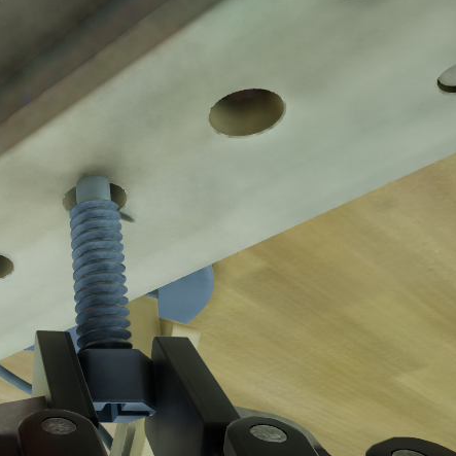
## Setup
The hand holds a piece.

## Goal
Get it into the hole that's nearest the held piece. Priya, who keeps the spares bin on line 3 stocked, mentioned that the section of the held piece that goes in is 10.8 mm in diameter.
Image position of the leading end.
(92, 181)
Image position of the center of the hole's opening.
(95, 200)
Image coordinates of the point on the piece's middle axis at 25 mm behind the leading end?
(100, 287)
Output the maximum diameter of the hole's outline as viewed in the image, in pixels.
63
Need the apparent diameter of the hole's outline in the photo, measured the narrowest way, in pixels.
36
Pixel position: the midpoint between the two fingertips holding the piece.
(107, 380)
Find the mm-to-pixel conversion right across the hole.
4.4
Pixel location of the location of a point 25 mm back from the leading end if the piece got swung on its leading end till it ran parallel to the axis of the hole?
(98, 280)
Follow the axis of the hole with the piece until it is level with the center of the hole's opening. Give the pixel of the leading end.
(92, 177)
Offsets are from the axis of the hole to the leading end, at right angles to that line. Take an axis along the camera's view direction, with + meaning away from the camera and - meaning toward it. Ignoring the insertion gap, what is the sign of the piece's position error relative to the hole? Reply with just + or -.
-
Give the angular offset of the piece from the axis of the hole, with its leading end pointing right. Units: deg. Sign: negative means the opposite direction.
0
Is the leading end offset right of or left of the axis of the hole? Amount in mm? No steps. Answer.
0.4 mm left
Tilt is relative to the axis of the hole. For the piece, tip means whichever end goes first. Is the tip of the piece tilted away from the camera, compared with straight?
No
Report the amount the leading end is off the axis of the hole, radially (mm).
9.2
